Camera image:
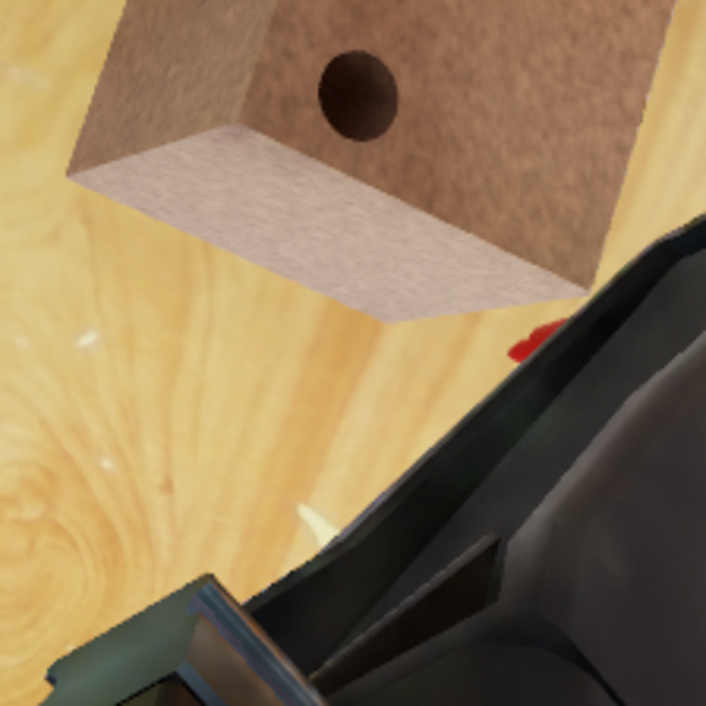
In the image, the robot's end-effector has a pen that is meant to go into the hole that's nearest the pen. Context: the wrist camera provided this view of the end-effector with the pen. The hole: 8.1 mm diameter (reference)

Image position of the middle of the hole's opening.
[359, 96]
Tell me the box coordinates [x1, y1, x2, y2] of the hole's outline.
[318, 50, 398, 141]
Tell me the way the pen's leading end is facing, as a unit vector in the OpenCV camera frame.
[-0.54, 0.07, 0.84]
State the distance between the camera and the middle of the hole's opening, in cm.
21.6 cm
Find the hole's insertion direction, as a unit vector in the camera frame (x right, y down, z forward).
[-0.48, 0.06, 0.87]
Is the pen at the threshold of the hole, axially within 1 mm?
No
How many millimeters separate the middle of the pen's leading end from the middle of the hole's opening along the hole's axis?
8.6 mm
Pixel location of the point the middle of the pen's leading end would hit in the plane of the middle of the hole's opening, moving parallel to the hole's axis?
[461, 359]
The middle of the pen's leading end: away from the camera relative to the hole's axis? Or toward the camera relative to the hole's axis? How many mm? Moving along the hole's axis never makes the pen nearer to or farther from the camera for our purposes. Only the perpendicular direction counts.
Away, 4.9 mm
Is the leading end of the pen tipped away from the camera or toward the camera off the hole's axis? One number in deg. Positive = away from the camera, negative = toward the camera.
-4
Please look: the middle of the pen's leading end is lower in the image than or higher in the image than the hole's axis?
Lower
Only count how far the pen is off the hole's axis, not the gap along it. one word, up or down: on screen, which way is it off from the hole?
down
